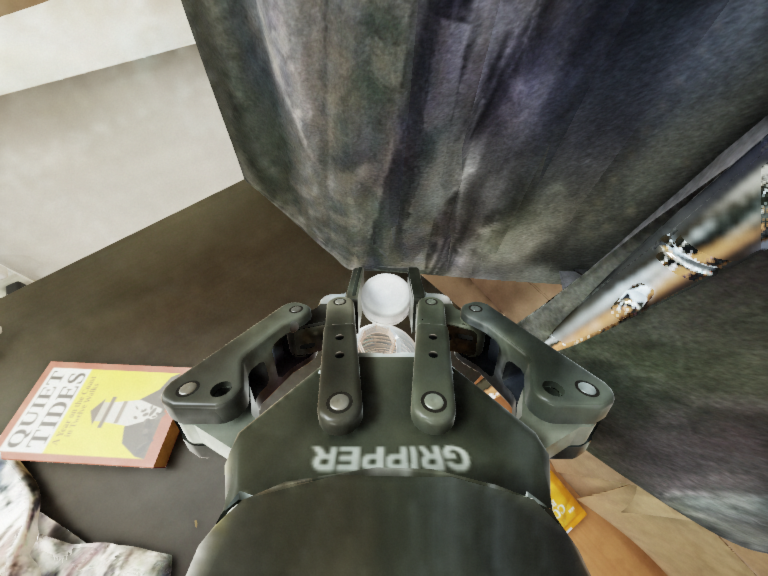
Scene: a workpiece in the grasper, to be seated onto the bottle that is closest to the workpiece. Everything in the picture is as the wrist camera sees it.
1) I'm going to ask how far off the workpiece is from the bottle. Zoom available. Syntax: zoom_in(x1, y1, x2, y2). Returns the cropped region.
zoom_in(340, 280, 460, 400)
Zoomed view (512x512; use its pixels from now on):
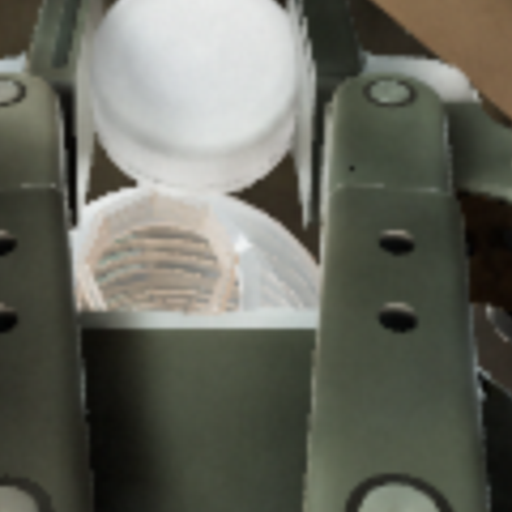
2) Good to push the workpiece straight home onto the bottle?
Not yet. Move the workpiece 7 mm left and 15 mm toward the camera. Then guide it straight on.
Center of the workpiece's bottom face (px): [196, 102]
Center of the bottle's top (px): [155, 258]
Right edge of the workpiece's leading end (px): [299, 98]
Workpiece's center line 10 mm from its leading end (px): [197, 65]
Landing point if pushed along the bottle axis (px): [196, 161]
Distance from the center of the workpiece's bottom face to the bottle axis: 16 mm
